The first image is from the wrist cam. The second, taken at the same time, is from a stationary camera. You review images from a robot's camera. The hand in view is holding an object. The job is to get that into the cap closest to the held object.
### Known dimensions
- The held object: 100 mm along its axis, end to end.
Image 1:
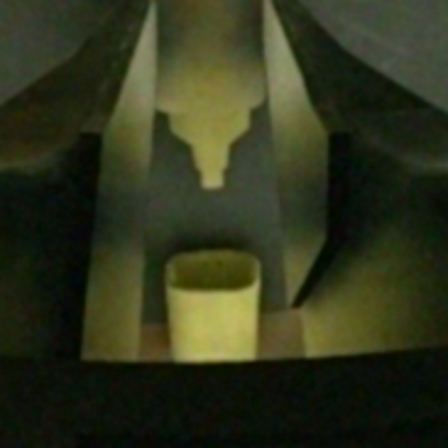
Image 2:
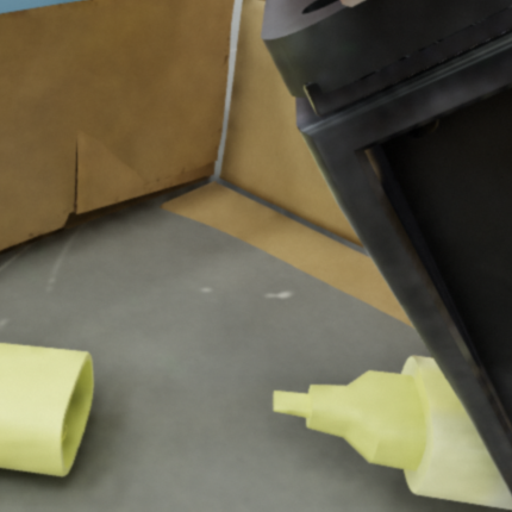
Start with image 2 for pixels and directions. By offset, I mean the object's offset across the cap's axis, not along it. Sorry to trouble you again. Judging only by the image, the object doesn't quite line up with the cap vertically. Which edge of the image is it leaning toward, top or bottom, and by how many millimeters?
Top, 5.9 mm
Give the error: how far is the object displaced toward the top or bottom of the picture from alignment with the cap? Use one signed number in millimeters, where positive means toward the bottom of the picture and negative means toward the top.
-5.9 mm
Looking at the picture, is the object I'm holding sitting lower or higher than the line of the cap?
higher
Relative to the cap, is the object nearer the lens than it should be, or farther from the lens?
Nearer
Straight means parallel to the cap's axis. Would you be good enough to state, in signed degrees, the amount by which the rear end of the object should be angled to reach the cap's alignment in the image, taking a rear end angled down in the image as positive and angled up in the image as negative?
-2.0°
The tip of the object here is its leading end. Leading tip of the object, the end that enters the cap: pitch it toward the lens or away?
Away
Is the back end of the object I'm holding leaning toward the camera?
No.
